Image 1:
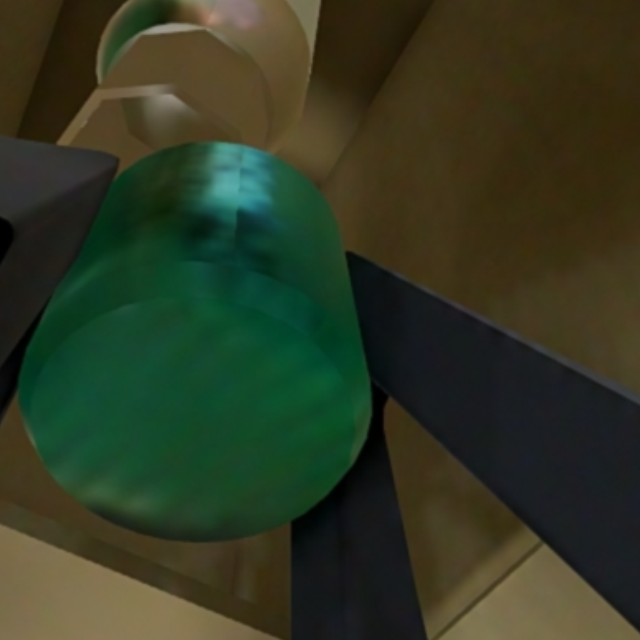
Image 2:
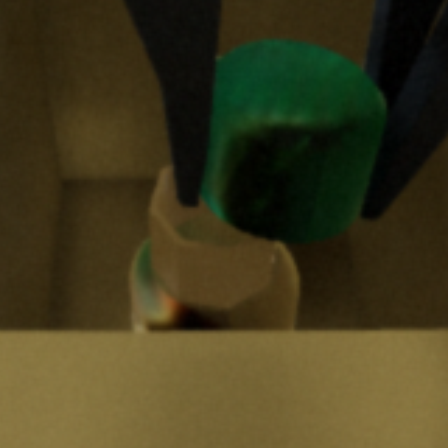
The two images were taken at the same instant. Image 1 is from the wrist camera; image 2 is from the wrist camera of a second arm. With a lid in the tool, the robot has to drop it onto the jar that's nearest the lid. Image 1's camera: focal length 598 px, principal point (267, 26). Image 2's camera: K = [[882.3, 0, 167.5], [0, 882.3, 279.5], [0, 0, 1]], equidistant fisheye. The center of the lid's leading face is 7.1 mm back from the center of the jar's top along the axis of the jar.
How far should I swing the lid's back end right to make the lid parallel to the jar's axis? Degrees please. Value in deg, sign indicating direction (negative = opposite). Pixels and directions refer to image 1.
-6

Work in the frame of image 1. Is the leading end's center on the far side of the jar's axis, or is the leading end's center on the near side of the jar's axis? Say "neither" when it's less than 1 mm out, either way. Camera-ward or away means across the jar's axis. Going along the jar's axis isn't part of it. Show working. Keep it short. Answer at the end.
Image 1: leading end at (215, 256), jar at (153, 171)
Image 2: leading end at (279, 183), jar at (217, 198)
Let g be the gap along the axis, d the offset away from image 1's camera, and s the offset to the right in image 1
s ≈ 11.1 mm
In image 1 it looks 6.0 mm out along the axis: 0.61 g + 0.79 d - 0.09 s = 6.0
In image 2 it looks 3.6 mm out along the axis: 0.65 g - 0.75 d + 0.12 s = 3.6
Solving: g = 7.3 mm, d = 3.3 mm
=> Far side

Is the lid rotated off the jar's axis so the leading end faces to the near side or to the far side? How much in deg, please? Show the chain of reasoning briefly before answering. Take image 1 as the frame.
Leading end at (215, 256)
20 mm back along its center line: (201, 402)
If it were straight, that would be at (175, 410)
The difference has a component of 14.7 px to the near side
At about 7.69 px/mm, that's 14.7 / 7.69 = 1.9 mm
Its back end leans asin(1.9 / 20) = 5° that way, so its leading end points to the far side
=> Far side, 5°

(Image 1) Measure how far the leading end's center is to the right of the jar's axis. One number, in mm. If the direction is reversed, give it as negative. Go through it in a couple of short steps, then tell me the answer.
Leading end at (215, 256), jar at (153, 171)
Gap along the axis ≈ 7.1 mm
Pushed straight on, it lands at (225, 219)
Its miss has a component of 83.9 px right
Scale that way ≈ 7.53 px/mm
Offset = 83.9 / 7.53 = 11.1 mm
=> 11.1
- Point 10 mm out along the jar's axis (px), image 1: (129, 221)
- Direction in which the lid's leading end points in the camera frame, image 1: [-0.02, -0.29, 0.96]
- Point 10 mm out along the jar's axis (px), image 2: (218, 163)
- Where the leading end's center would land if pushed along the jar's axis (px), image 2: (276, 207)

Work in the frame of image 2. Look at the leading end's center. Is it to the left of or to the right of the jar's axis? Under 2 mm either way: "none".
Right

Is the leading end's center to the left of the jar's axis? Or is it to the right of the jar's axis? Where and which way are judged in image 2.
Right
